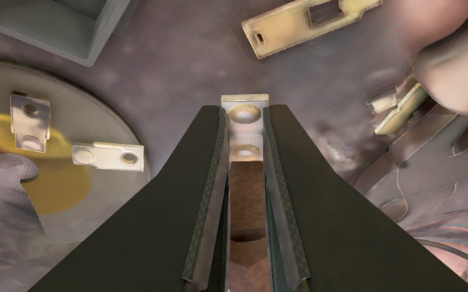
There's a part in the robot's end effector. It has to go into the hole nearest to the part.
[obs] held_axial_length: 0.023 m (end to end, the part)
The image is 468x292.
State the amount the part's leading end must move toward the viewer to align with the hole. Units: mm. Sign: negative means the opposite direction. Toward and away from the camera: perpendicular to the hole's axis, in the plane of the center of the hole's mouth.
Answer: 3

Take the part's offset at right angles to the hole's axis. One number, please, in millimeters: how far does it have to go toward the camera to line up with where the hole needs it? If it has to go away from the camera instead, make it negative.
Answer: +3 mm

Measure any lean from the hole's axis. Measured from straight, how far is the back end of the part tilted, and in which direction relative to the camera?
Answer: 13°, toward the camera
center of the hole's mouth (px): (247, 235)
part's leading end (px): (246, 160)
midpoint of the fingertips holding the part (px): (245, 128)
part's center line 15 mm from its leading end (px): (245, 123)
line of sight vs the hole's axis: 36 degrees
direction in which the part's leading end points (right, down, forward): [0.03, 0.55, 0.84]
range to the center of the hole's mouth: 14.2 cm
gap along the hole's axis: 25 mm
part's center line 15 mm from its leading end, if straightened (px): (234, 114)
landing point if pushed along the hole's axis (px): (262, 221)
